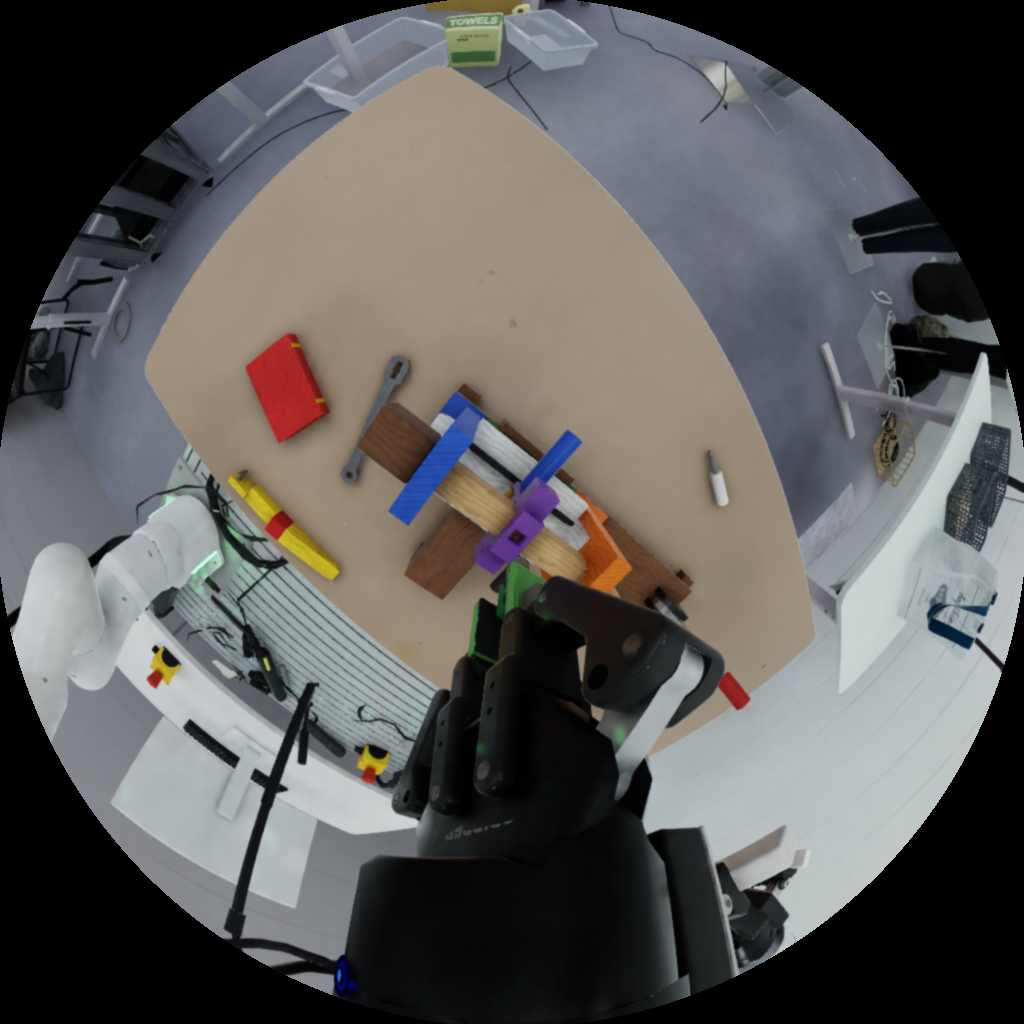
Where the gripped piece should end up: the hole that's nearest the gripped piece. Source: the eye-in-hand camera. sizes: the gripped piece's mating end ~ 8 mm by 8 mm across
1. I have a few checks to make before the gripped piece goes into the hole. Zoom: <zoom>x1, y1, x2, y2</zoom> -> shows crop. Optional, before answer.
<zoom>460, 500, 560, 600</zoom>
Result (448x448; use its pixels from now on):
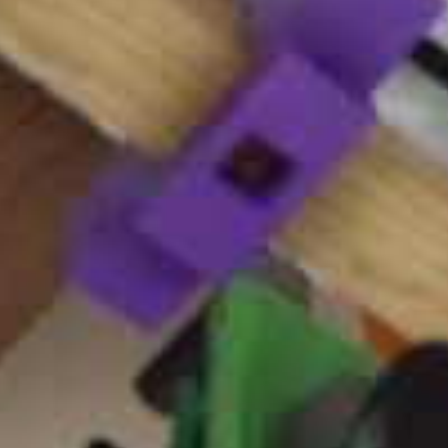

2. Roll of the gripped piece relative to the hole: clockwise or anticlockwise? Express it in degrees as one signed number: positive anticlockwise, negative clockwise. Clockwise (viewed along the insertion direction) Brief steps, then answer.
Across its leading end, its midline runs from (250, 282) to (286, 258)
Matched to the hole, that would run from (254, 285) to (283, 255)
So it's rolled about 12° clockwise
Answer: -12
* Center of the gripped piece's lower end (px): (268, 270)
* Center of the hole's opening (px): (254, 172)
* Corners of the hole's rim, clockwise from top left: (250, 131), (299, 167), (258, 212), (209, 177)
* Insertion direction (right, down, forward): [-0.05, -0.36, 0.93]
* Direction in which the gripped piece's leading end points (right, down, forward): [0.03, -0.38, 0.92]
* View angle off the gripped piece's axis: 30°
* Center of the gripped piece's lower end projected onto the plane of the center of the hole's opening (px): (254, 171)
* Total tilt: 5°
